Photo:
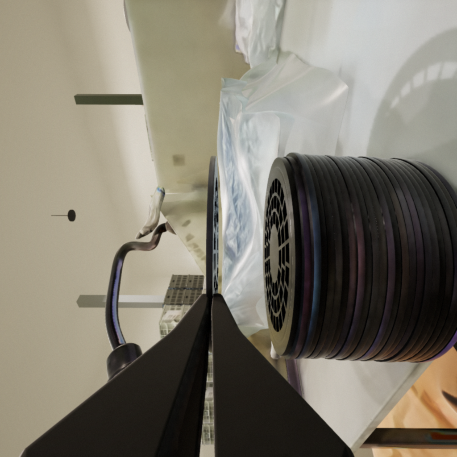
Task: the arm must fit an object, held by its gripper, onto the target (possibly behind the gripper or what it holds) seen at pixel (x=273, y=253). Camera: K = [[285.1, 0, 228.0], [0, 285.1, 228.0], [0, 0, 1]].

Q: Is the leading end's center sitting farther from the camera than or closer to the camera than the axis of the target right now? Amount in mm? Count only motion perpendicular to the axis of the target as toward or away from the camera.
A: Unclear from this view: probably between 2.0 mm closer and 12.0 mm farther. A closer look or another angle would help.
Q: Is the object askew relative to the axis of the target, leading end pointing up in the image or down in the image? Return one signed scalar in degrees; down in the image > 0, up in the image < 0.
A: 0
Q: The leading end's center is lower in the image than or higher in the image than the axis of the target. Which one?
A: Higher
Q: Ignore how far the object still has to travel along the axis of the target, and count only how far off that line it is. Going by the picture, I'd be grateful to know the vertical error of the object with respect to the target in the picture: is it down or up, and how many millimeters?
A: Up, 0.9 mm
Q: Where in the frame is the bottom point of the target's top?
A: (274, 350)
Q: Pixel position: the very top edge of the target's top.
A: (273, 161)
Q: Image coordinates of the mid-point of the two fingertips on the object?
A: (211, 306)
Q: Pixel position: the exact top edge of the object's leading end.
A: (217, 160)
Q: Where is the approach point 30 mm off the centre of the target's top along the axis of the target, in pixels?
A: (217, 253)
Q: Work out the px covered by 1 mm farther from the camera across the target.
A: 0.3
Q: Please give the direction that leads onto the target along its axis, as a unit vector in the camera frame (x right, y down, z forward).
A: [1.00, 0.01, -0.01]
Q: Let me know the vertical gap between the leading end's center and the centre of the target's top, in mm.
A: 30.6
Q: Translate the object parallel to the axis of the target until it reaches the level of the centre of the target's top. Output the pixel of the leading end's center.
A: (273, 251)
